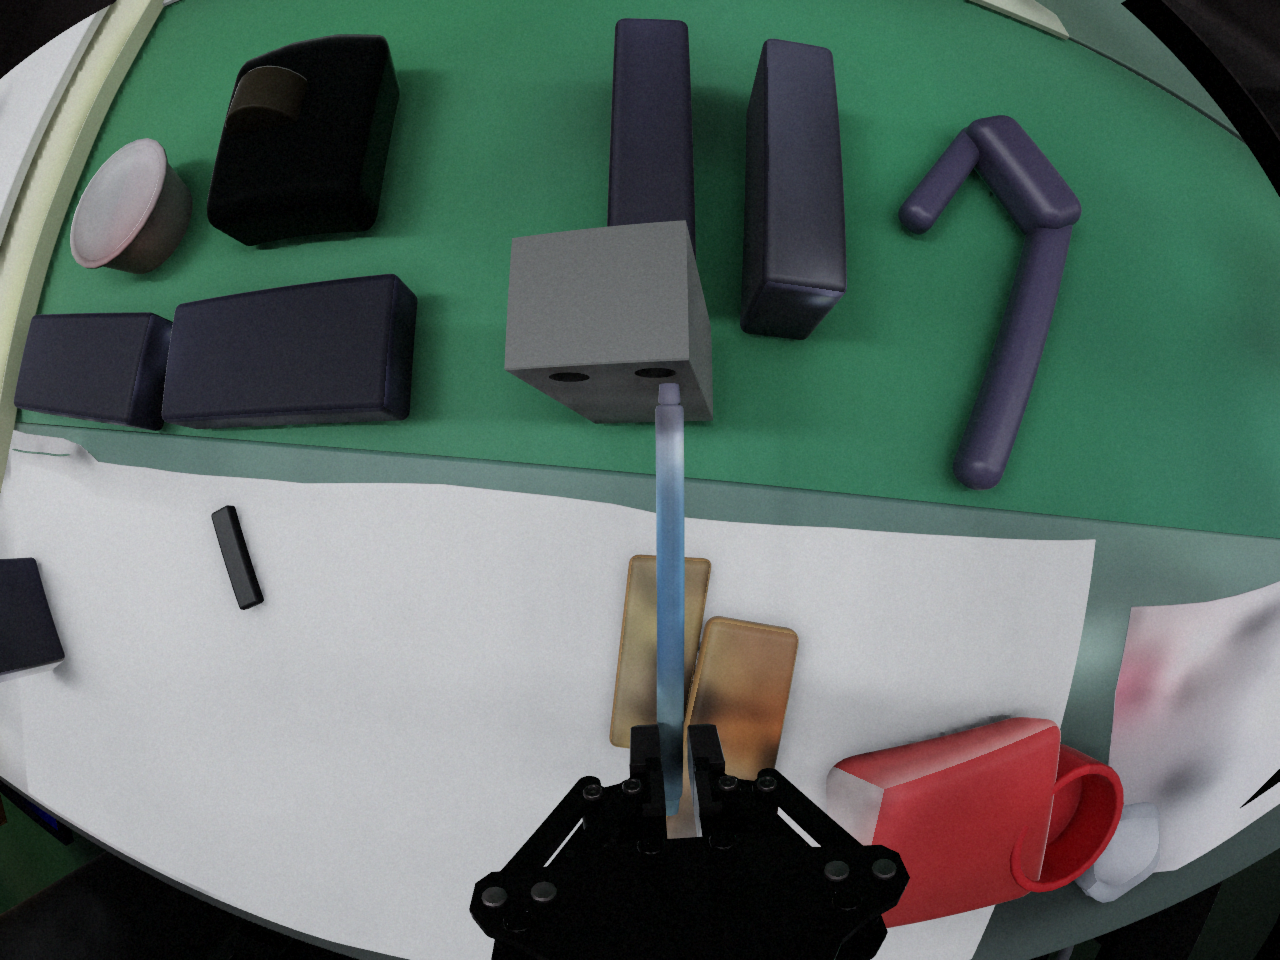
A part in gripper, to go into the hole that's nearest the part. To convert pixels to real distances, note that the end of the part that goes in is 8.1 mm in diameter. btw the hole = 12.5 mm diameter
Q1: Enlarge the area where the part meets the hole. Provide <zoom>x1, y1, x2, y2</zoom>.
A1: <zoom>590, 340, 740, 490</zoom>
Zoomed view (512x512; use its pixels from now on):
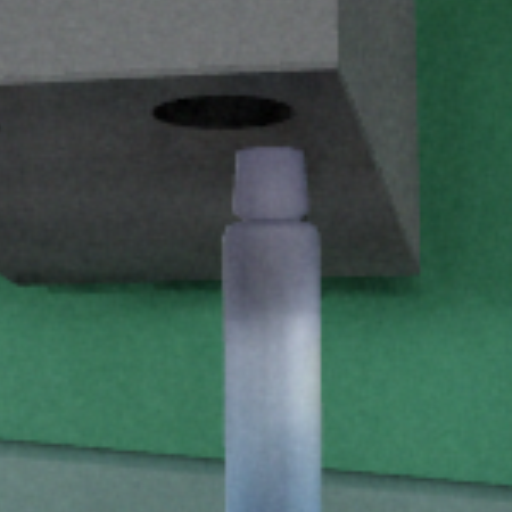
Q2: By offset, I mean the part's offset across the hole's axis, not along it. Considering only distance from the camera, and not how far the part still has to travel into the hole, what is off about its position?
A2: It is too close to the camera
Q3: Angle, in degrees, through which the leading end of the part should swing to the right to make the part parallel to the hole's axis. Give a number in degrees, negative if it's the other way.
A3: 0
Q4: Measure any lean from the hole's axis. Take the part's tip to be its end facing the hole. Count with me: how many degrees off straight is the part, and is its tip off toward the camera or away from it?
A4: 3 degrees, toward the camera.
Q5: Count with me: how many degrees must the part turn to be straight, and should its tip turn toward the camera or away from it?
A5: 3 degrees, away from the camera.
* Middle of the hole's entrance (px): (224, 112)
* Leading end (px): (270, 152)
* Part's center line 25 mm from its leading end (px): (273, 450)
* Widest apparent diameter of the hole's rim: 143 px
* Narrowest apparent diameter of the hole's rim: 34 px
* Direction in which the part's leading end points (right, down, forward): [-0.01, -1.00, 0.00]
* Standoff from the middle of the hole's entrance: 4 mm
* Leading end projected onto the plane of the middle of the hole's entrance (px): (269, 102)
